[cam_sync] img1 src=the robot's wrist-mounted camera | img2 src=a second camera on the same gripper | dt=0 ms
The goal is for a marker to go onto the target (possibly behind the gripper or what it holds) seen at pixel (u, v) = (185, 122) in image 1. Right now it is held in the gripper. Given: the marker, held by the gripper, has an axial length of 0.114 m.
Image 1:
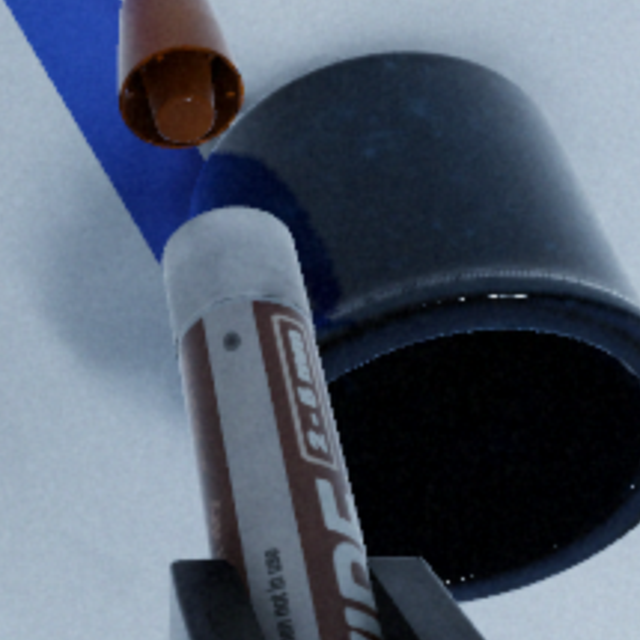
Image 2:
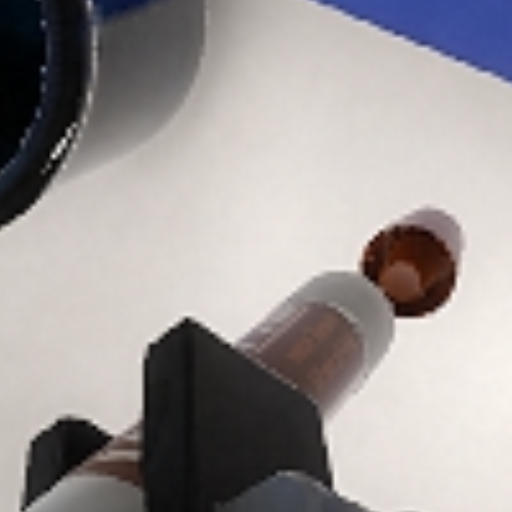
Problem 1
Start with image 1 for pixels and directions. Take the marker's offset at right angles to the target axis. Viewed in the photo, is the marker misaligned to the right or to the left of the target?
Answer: Right
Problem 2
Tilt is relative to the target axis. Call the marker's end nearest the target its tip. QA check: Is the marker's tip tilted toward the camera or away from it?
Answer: The tip is tilted 2° toward the camera.
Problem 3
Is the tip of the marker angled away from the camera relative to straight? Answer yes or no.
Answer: no
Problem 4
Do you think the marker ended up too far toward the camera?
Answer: No
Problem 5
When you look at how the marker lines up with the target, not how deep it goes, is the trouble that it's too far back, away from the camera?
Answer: Yes
